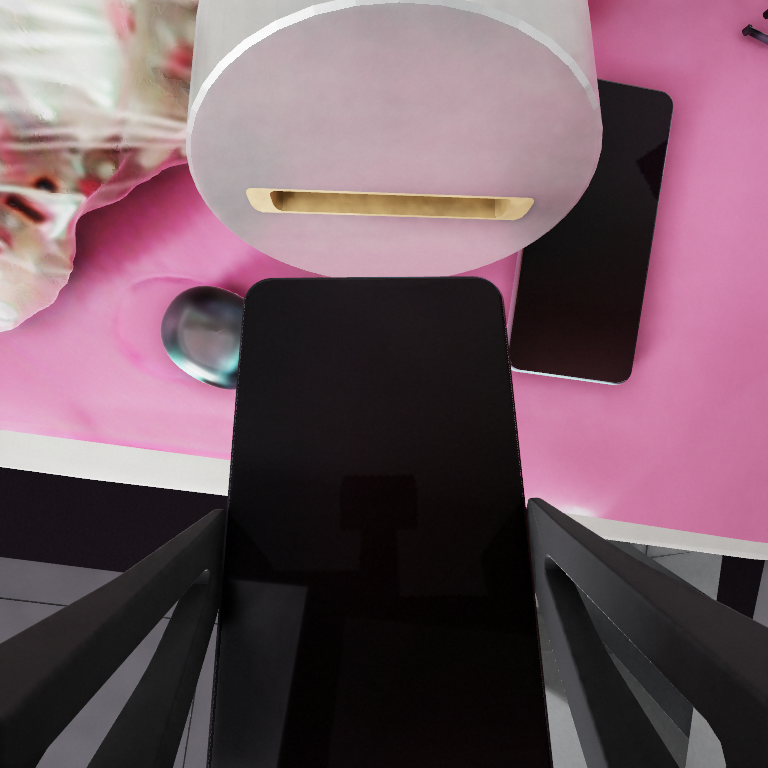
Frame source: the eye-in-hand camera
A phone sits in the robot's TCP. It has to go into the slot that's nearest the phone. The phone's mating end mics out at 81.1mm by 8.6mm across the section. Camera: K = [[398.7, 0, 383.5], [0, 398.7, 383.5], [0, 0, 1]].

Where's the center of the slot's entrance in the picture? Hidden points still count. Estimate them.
[392, 205]
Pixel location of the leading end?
[374, 280]
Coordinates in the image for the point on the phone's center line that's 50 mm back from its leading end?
[376, 436]
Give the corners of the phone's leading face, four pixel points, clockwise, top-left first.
[257, 274], [490, 273], [483, 286], [264, 287]
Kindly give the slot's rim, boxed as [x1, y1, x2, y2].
[268, 190, 513, 218]
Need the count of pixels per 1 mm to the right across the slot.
2.8
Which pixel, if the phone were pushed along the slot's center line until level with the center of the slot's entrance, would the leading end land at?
[374, 191]
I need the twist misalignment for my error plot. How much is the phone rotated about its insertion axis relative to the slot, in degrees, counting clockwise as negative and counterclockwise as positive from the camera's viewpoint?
3°
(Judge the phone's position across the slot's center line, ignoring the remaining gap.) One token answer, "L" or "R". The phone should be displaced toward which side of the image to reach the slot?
R
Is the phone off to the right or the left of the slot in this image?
The left
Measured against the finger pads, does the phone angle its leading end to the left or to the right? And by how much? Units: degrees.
left, 1°
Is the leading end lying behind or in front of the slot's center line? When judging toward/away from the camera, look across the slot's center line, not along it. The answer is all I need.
in front
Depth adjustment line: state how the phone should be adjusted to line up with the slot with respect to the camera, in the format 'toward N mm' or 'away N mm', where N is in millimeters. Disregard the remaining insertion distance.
away 7.4 mm
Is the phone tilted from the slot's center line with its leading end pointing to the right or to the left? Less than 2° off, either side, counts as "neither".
neither
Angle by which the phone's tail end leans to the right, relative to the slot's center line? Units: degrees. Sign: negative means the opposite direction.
0
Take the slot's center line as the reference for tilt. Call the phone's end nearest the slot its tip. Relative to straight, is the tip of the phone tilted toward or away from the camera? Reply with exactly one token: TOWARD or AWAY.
AWAY
